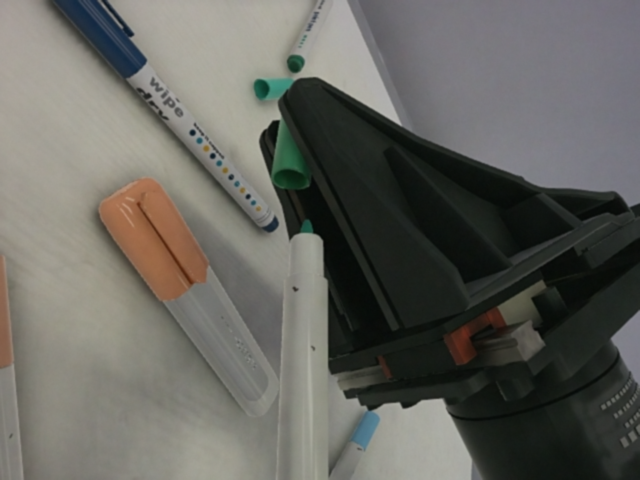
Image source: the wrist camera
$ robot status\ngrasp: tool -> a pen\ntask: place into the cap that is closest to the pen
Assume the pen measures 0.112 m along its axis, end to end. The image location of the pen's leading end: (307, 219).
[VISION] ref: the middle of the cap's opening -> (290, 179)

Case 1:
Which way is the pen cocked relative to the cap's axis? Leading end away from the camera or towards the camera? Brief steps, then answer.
Leading end at (307, 219)
50 mm back along its center line: (303, 403)
If it were straight, that would be at (287, 402)
The difference has a component of 1.0 px away from the camera
At about 0.46 px/mm, that's 1.0 / 0.46 = 2.2 mm
Its back end leans asin(2.2 / 50) = 3° that way, so its leading end points towards the camera
Answer: towards
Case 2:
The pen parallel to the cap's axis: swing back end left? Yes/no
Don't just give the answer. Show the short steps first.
Leading end at (307, 219)
50 mm back along its center line: (303, 403)
If it were straight, that would be at (287, 402)
The difference has a component of 16.7 px right
At about 4.16 px/mm, that's 16.7 / 4.16 = 4.0 mm
Its back end leans asin(4.0 / 50) = 5° that way, so its leading end points left
Answer: yes
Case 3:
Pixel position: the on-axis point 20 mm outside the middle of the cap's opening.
(282, 238)
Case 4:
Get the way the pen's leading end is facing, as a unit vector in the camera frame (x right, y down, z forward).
[0.00, -0.91, 0.41]
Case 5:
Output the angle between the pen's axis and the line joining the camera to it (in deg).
63
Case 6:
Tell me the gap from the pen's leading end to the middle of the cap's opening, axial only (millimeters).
12.3
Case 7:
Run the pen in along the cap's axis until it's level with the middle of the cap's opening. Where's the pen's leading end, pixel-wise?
(310, 185)
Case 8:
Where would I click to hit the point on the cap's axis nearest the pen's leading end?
(285, 214)
